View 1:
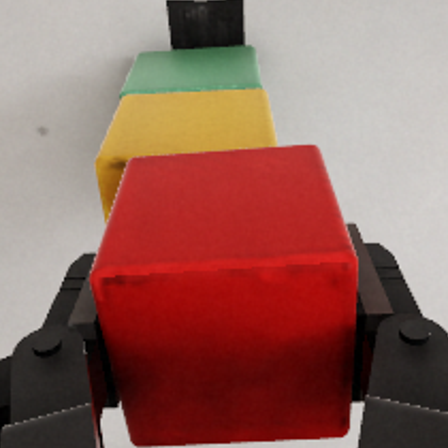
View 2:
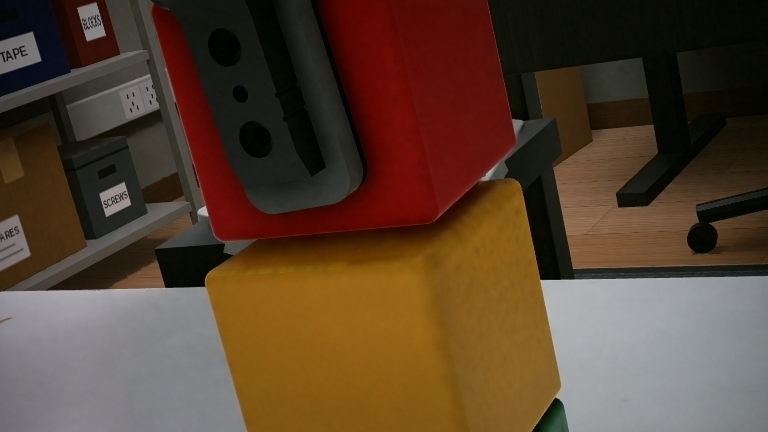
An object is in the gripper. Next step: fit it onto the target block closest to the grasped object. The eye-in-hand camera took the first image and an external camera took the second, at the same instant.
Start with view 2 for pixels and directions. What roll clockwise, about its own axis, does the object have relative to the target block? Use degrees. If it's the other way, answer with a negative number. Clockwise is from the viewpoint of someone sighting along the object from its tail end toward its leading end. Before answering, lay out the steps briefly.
Across its leading end, its midline runs from (272, 206) to (481, 184)
Matched to the target block, that would run from (274, 204) to (480, 185)
So it's rolled about 2° anticlockwise
Answer: -2
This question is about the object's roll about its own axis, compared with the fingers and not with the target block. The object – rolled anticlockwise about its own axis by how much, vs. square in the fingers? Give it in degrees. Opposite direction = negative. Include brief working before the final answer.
Across its leading end, its midline runs from (272, 206) to (481, 184)
Square in the fingers, that would run from (274, 204) to (480, 185)
So it's rolled about 2° anticlockwise
Answer: +2
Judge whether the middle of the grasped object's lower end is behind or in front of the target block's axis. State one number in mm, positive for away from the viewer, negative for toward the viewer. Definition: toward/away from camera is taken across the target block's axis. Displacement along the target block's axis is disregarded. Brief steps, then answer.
View 2: leading end at (372, 195), target block at (365, 222)
View 1: leading end at (229, 228), target block at (192, 234)
Let g be the gap along the axis, d the offset away from view 2's camera, and s the offset to the right in view 2
s ≈ 2.5 mm
In view 2 it looks 4.9 mm out along the axis: 0.96 g + 0.26 d = 4.9
In view 1 it looks 9.5 mm across the axis (right is positive): 0.77 d + 0.63 s = 9.5
Solving: g = 2.3 mm, d = 10.3 mm
Answer: +10.3
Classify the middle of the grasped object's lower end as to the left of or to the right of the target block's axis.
right
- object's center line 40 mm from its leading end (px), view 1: (231, 340)
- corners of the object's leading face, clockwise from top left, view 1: (127, 154), (319, 140), (318, 292), (154, 302)
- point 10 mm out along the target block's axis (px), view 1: (191, 257)
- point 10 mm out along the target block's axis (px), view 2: (353, 172)
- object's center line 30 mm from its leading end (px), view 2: (336, 48)
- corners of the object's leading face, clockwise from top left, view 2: (213, 246), (323, 171), (520, 148), (435, 226)
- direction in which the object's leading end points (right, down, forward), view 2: [0.23, 0.94, 0.26]
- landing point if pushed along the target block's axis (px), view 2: (374, 206)
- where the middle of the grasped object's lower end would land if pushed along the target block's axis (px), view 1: (229, 223)
